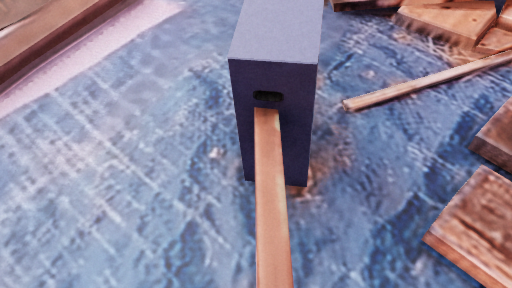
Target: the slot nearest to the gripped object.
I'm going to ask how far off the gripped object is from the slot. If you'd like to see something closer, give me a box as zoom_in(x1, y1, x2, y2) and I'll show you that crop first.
zoom_in(210, 50, 340, 180)
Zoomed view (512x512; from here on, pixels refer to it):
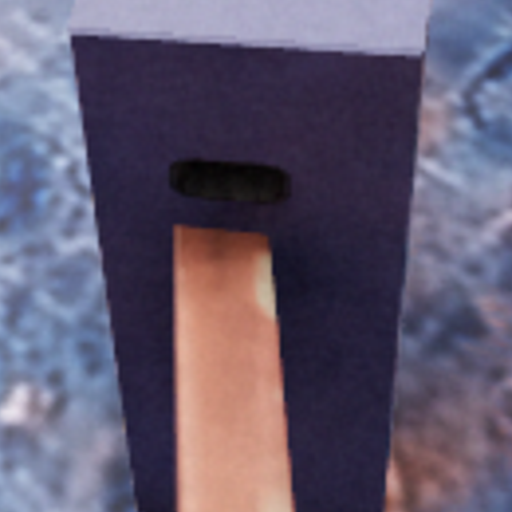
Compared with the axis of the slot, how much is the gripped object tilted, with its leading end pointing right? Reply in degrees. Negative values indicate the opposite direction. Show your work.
Leading end at (221, 232)
30 mm back along its center line: (228, 448)
If it were straight, that would be at (177, 457)
The difference has a component of 48.1 px right
At about 10.27 px/mm, that's 48.1 / 10.27 = 4.7 mm
Its rear end leans asin(4.7 / 30) = 9° that way, so its leading end points left
So: -9
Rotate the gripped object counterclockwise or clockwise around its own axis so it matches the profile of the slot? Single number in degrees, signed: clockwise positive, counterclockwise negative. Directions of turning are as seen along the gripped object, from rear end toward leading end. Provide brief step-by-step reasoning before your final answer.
Across its leading end, its midline runs from (174, 227) to (267, 237)
Matched to the slot, that would run from (173, 234) to (268, 230)
So it's rolled about 12° clockwise
So: -12
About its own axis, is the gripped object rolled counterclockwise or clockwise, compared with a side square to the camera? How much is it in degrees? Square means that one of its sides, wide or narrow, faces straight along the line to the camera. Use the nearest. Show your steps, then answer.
Across its leading end, its midline runs from (174, 227) to (267, 237)
Square to the camera, that would run from (173, 234) to (268, 230)
So it's rolled about 12° clockwise
So: 12° clockwise
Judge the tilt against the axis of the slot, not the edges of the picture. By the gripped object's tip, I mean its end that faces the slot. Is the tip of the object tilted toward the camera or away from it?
away
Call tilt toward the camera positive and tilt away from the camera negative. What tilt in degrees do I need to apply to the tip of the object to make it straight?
+5°
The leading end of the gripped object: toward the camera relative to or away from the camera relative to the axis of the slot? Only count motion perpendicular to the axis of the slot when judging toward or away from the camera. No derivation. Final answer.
away
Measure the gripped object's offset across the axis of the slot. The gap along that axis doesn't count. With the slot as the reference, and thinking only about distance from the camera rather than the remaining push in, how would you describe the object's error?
Further from the camera than the target
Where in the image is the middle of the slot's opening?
(228, 181)
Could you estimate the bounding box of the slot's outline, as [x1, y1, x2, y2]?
[175, 161, 283, 200]
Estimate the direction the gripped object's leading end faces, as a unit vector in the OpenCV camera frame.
[-0.01, -0.76, 0.65]
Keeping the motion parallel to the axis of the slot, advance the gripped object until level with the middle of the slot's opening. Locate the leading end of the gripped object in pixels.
(223, 218)
